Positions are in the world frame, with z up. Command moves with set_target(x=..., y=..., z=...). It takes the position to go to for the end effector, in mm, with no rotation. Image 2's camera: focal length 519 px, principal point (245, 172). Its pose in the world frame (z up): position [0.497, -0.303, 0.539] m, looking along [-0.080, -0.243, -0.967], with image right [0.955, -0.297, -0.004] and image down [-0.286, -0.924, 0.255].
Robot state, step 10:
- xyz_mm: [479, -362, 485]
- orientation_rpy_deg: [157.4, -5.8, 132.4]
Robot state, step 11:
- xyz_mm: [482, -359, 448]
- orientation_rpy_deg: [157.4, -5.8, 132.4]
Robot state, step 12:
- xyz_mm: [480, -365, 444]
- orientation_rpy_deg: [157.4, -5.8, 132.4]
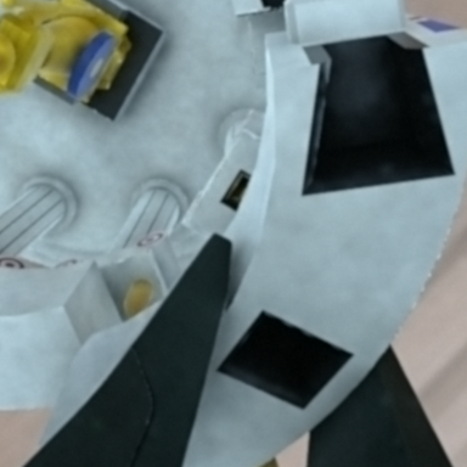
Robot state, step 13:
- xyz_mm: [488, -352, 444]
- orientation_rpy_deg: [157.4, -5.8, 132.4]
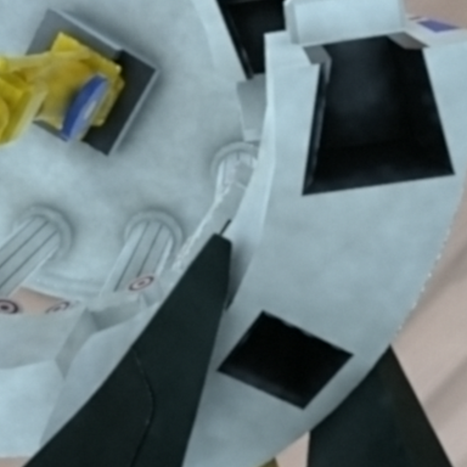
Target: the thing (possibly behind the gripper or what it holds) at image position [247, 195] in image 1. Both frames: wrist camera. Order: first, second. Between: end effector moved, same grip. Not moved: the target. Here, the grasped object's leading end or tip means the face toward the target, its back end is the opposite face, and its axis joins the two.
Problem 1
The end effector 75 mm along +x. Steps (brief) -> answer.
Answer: Now at [488, -352, 444]
Move by [75, 0, 0]
x: 488 + 75 = 563
y: -352 + 0 = -352
z: 444 + 0 = 444
Answer: set_target(x=563, y=-352, z=444)

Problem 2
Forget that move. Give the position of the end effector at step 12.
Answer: [480, -365, 444]
